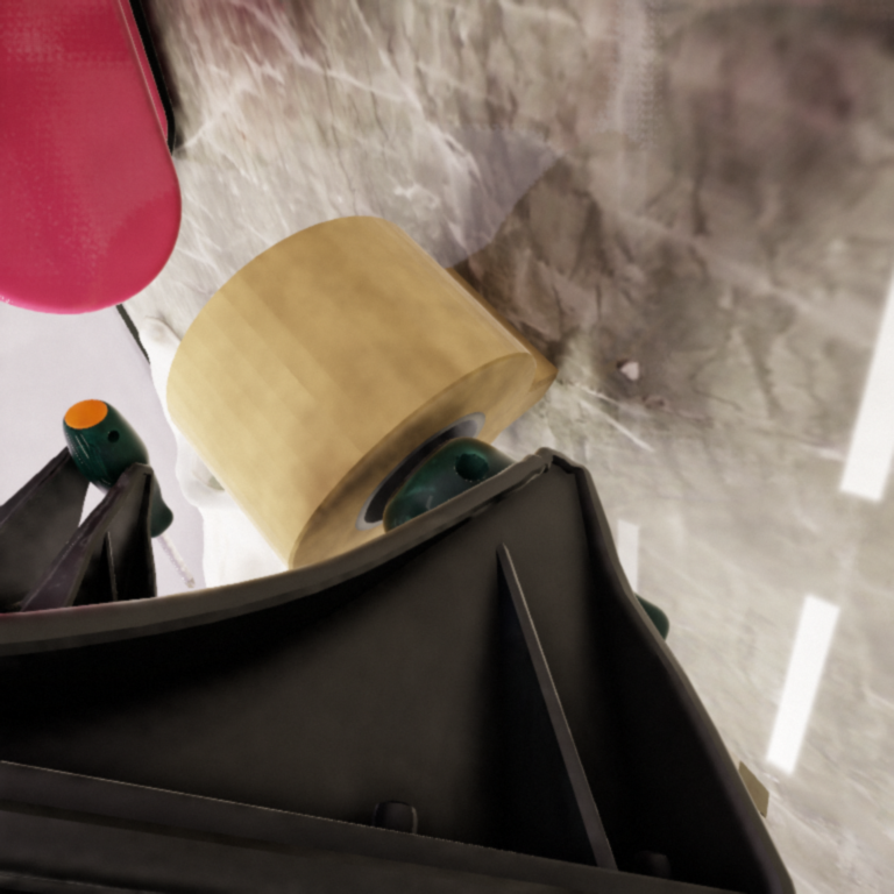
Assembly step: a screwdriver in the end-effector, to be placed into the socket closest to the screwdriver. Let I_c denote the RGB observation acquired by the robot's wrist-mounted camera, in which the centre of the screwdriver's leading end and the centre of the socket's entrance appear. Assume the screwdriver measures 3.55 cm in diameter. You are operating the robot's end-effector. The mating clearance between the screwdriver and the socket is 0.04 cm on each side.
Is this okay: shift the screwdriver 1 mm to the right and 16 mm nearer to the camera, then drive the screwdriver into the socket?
No. That move goes the wrong way. Swing the screwdriver's tail end 4 degrees to the left and 5 degrees nearer to the camera, pivoting on its leading end. Shift the screwdriver 1 mm to the right and 16 mm further from the camera. Then guide it straight in.

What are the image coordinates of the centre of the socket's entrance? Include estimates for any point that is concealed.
(422, 472)

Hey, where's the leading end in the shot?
(416, 471)

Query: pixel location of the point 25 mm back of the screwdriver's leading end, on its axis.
(499, 551)

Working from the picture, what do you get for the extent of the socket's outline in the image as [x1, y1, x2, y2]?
[364, 420, 477, 523]

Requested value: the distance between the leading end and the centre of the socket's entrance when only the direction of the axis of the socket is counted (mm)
3

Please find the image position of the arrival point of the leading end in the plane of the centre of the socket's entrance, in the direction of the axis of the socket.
(408, 462)
